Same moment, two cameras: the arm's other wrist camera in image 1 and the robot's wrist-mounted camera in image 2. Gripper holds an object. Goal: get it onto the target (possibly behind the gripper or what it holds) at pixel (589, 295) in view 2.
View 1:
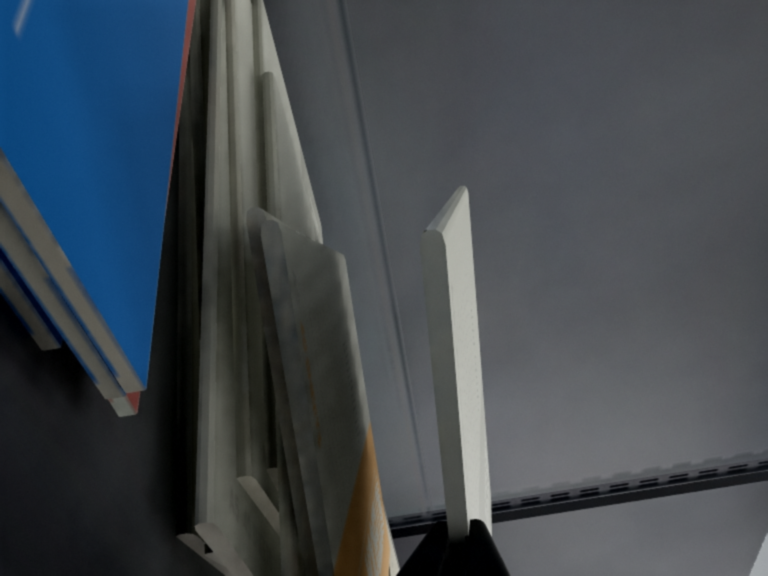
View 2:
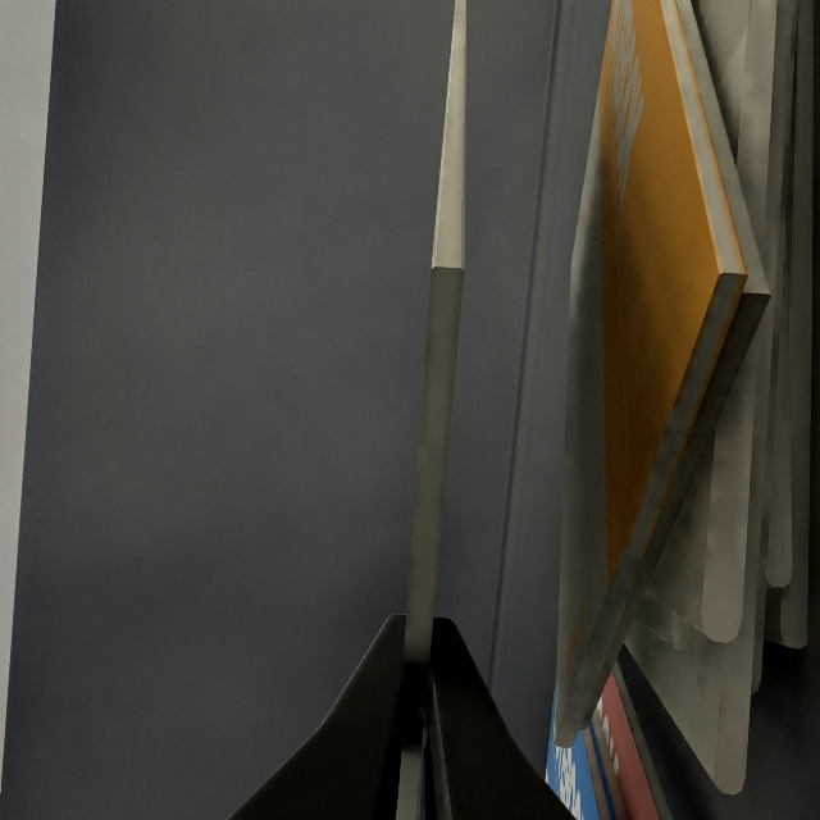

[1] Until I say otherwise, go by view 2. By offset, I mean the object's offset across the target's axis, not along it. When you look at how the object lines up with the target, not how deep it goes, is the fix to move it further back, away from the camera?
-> Yes
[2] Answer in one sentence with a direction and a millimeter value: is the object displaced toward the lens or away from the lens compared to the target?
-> It is displaced 21.6 mm toward the lens.
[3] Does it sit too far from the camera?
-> No.
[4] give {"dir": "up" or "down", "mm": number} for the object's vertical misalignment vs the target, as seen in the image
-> {"dir": "down", "mm": 13.0}
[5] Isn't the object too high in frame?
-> No
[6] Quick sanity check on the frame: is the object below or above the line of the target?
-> Below
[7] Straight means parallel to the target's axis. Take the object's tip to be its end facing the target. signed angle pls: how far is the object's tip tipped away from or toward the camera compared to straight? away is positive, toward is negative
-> +8°
